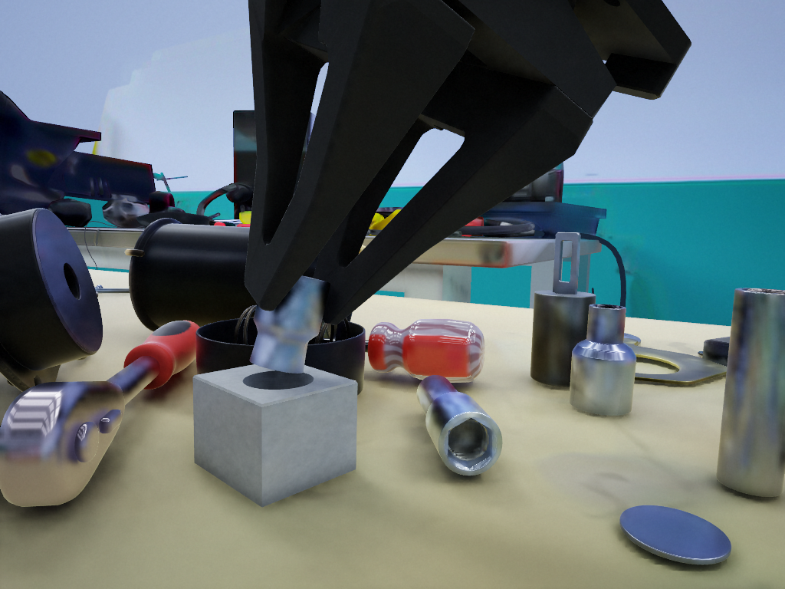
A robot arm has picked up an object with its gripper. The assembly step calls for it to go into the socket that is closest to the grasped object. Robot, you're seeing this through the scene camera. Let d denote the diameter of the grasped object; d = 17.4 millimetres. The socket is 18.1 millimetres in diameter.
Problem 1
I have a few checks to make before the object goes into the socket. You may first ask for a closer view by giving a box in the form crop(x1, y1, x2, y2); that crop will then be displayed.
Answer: crop(170, 250, 340, 420)
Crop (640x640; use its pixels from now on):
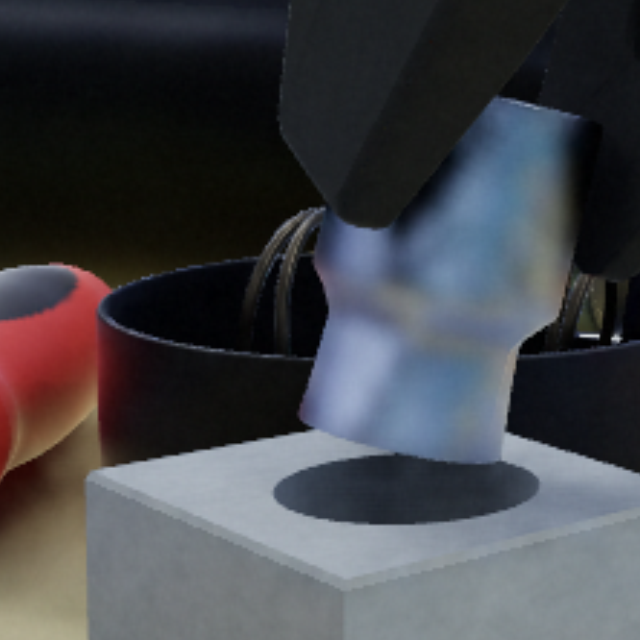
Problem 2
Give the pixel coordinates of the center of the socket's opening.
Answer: (408, 486)
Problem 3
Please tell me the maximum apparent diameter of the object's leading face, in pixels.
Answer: 206 px
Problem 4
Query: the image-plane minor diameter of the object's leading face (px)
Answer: 29 px
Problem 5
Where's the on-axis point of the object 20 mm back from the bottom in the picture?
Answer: (468, 161)
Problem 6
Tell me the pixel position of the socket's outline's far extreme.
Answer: (408, 453)
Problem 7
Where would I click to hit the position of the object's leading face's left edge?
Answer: (297, 417)
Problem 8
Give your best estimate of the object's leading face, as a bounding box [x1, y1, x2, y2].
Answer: [298, 413, 500, 465]
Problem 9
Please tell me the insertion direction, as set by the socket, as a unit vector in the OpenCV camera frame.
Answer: [-0.03, 0.99, 0.12]
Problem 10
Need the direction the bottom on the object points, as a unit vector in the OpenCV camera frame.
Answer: [-0.23, 0.97, -0.04]
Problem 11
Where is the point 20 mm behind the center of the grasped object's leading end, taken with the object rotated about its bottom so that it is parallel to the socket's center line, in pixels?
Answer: (400, 155)
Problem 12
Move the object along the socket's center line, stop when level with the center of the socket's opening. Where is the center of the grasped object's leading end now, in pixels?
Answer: (399, 478)
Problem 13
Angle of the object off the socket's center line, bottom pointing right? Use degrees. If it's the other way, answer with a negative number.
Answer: -14
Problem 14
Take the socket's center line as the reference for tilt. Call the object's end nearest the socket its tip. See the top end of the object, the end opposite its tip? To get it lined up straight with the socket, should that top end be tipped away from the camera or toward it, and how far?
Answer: Toward the camera, 6 degrees.
